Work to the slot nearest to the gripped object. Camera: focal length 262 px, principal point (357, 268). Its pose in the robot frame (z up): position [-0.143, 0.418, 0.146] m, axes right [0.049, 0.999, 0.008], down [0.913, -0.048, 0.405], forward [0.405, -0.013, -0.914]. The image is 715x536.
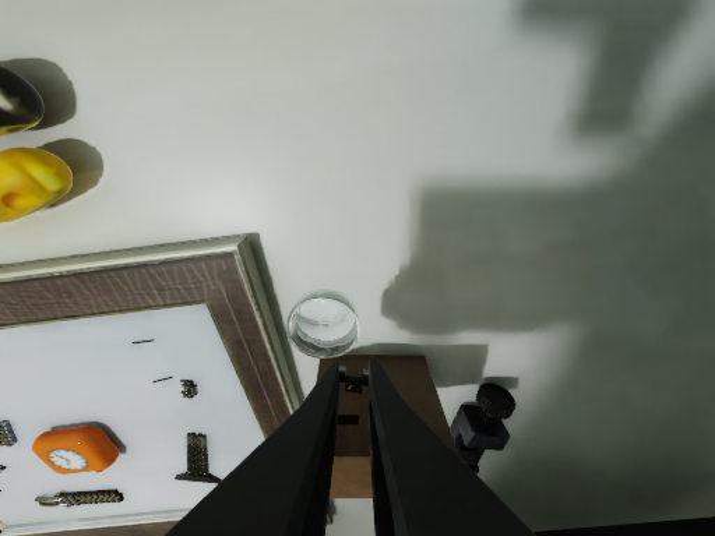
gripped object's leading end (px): (353, 391)
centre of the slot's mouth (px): (342, 419)
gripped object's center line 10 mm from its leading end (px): (353, 373)
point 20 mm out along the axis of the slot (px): (342, 387)
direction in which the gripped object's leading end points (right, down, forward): [-0.01, 0.92, 0.40]
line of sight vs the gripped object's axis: 41°
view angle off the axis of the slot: 36°
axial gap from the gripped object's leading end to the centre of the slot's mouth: 19.6 mm
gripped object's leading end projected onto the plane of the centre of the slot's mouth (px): (353, 423)
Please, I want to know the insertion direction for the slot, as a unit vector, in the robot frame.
[1.00, -0.07, 0.00]
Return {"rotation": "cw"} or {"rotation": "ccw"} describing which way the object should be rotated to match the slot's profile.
{"rotation": "ccw"}
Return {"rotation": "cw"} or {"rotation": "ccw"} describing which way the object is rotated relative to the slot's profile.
{"rotation": "cw"}
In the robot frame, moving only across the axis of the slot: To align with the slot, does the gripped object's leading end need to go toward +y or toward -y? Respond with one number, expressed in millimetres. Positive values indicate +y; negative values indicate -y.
-4.9
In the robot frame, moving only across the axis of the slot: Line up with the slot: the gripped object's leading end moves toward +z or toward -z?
-z
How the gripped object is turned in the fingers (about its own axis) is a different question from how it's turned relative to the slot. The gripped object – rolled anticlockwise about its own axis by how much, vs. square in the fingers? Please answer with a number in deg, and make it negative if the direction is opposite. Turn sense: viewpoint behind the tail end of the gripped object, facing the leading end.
-9
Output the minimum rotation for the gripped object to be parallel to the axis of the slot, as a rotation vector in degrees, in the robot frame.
[0, 0, 0]
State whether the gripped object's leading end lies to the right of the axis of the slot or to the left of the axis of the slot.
right
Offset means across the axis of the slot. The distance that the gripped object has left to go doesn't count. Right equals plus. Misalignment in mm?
4.8 mm
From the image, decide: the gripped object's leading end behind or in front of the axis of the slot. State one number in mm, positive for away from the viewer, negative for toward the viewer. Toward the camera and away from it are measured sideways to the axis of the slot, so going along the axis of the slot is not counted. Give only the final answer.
-1.7
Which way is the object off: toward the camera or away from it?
Toward the camera, 1.7 mm.
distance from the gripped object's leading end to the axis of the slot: 5.1 mm
